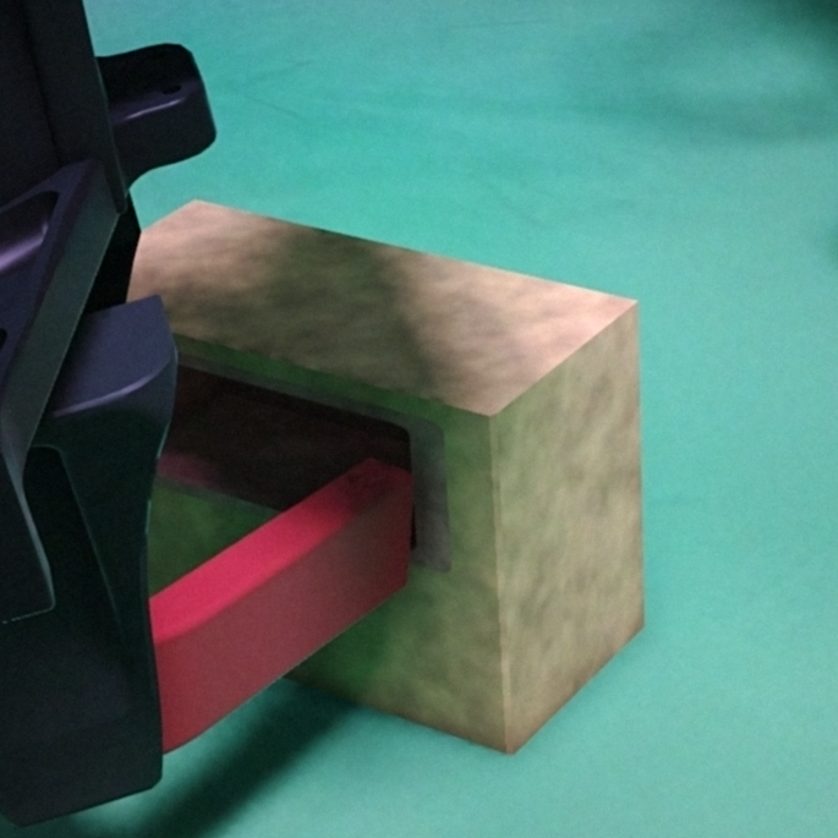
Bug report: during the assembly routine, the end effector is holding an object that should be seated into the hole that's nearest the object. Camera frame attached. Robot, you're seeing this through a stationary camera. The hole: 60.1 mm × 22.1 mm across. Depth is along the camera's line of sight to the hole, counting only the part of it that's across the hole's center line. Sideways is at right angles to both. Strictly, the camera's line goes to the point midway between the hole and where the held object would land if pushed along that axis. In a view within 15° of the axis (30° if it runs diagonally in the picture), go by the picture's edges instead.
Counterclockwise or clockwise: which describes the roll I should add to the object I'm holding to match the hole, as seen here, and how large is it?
Counterclockwise, 5°.
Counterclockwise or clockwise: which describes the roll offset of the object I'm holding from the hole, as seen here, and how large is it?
Clockwise, 5°.
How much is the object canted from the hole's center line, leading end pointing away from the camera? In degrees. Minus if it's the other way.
3
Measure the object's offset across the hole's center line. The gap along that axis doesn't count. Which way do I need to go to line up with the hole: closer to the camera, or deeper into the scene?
Deeper into the scene.
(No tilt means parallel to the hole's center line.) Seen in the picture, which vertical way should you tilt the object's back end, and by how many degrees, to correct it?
Down, 3°
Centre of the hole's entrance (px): (255, 445)
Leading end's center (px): (257, 471)
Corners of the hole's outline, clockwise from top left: (102, 343), (408, 426), (417, 552), (117, 462)
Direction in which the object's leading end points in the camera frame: [0.56, -0.34, 0.76]
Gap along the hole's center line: 3.5 mm
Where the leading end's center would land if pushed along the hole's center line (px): (270, 461)
